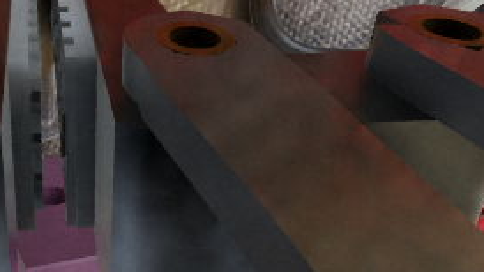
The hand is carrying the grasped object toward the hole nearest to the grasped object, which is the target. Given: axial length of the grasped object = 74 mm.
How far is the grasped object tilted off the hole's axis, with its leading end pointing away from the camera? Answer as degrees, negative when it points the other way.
+18

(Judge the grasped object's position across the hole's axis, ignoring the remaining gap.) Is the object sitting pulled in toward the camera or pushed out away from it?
Pulled in toward the camera, 8.2 mm.

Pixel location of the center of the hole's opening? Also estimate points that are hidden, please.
(51, 195)

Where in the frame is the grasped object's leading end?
(47, 133)

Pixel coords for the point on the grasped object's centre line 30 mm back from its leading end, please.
(44, 17)

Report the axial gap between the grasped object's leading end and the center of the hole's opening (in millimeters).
20.4 mm

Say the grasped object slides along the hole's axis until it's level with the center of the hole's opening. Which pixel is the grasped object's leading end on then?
(49, 215)

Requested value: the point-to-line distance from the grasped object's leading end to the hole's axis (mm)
8.2 mm
